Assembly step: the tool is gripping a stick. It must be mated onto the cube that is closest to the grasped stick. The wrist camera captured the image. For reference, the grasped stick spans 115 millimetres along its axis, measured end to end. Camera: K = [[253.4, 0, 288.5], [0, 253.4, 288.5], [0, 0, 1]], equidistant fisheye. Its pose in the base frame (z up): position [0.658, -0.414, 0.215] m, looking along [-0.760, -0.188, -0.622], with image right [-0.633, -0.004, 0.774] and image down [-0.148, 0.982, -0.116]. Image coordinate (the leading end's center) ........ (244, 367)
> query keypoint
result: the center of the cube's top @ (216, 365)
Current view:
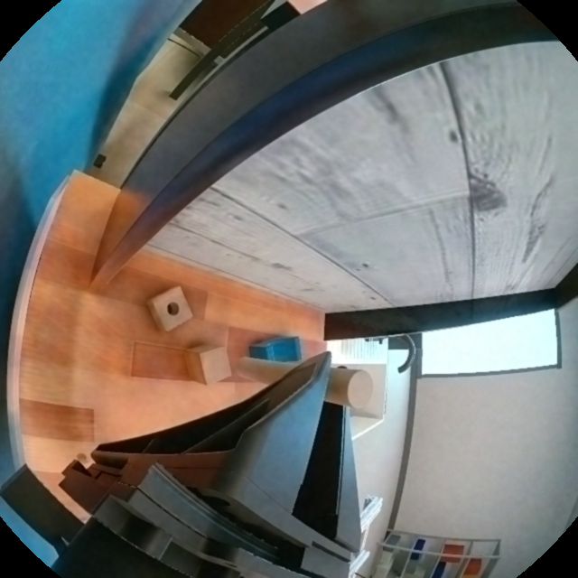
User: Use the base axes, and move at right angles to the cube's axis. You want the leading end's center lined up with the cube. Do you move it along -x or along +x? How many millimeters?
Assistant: +x, 0.4 mm
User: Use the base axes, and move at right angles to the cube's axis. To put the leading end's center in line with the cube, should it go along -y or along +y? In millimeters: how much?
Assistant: +y, 2.5 mm
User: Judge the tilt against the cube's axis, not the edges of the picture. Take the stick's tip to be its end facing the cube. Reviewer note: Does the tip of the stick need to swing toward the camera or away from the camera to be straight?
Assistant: The tip needs to swing 18° toward the camera.
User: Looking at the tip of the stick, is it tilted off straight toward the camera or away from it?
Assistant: Away
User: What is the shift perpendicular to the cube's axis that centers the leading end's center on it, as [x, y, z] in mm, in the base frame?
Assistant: [0.4, 2.5, 0.0]
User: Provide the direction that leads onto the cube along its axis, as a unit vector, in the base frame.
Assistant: [0.00, 0.00, -1.00]
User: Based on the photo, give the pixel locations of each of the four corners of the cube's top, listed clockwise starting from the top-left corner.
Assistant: (199, 353), (225, 345), (232, 375), (206, 385)
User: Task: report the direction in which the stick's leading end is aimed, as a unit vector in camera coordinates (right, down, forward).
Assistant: [-0.54, 0.20, 0.82]
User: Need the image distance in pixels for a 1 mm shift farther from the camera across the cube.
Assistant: 0.9
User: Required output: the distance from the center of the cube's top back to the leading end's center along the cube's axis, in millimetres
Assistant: 37.5 mm
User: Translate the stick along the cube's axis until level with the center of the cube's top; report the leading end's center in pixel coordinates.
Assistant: (216, 362)
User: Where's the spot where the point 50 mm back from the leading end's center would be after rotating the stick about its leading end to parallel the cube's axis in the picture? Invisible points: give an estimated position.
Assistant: (297, 374)
